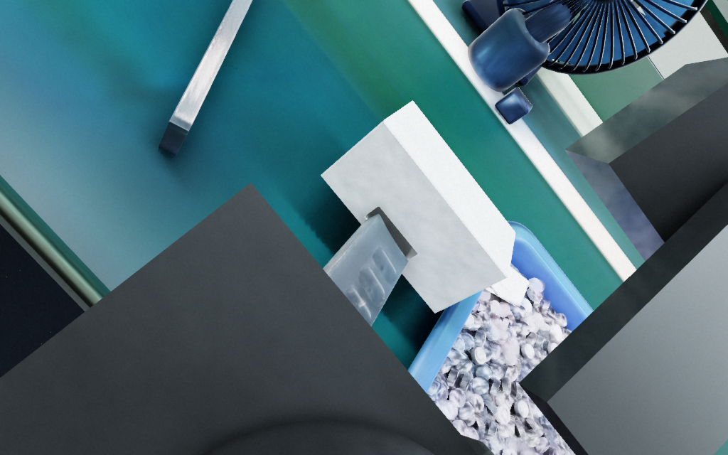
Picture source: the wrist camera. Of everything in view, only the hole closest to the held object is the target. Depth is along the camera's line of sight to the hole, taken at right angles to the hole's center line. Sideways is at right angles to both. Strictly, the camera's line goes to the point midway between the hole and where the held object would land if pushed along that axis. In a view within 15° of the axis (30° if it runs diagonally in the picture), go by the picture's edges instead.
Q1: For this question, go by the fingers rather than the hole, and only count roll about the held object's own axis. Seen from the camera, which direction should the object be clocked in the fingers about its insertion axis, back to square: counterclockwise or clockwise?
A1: counterclockwise
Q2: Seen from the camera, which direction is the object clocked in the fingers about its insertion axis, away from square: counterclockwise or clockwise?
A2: clockwise
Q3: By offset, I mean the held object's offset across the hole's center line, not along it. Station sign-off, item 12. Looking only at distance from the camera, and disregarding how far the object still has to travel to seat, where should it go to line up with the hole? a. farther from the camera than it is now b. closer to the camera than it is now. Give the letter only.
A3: b
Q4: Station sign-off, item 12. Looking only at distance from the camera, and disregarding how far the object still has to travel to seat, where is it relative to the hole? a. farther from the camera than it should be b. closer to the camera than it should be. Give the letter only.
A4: a
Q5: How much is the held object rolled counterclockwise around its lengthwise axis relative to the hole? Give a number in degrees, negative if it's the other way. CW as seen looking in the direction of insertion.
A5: -8.5
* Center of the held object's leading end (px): (387, 240)
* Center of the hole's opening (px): (390, 235)
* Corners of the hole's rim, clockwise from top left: (363, 216), (378, 205), (418, 253), (402, 263)
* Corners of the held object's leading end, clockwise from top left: (365, 219), (379, 213), (409, 261), (395, 267)
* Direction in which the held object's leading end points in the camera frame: [0.36, -0.42, 0.84]
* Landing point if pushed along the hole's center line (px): (388, 239)
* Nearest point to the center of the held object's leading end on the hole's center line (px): (389, 236)
